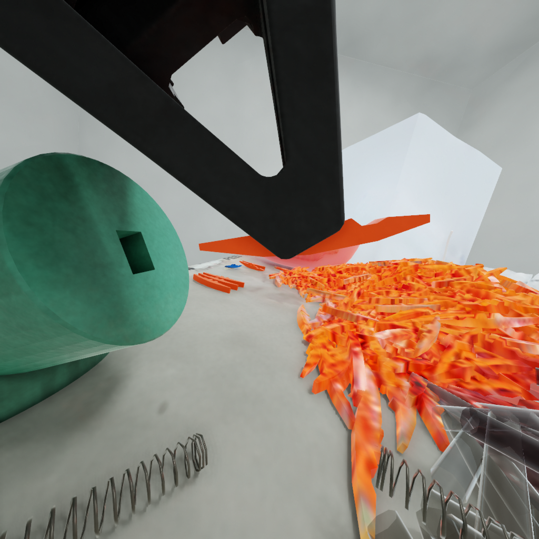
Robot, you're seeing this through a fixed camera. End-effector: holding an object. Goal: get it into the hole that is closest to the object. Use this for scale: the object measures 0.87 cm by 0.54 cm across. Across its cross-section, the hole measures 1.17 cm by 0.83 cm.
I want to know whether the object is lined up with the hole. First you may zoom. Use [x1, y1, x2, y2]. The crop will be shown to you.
[30, 140, 340, 450]
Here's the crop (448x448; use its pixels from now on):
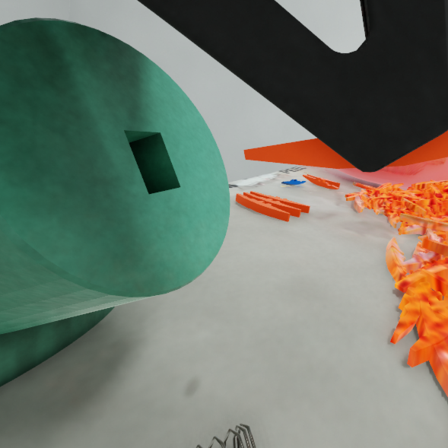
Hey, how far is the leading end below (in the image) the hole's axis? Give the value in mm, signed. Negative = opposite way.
3.8
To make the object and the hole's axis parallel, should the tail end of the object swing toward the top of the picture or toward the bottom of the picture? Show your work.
Leading end at (251, 154)
10 mm back along its center line: (311, 146)
If it were straight, that would be at (309, 137)
The difference has a component of 9.0 px toward the bottom of the picture
At about 6.35 px/mm, that's 9.0 / 6.35 = 1.4 mm
Its tail end leans asin(1.4 / 10) = 8° that way, so its leading end points toward the top of the picture
Answer: up
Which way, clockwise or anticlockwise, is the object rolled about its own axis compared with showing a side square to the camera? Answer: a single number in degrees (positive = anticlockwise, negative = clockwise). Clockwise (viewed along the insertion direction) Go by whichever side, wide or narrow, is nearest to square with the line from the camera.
0
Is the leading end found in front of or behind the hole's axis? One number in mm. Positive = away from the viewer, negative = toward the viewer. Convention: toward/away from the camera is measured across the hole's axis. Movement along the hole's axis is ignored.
-5.8
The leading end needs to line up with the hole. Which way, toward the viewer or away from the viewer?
away
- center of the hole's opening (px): (155, 161)
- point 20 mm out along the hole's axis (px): (251, 131)
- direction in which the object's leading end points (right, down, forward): [-0.99, 0.12, 0.10]
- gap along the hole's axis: 20.9 mm
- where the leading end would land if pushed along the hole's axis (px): (141, 188)
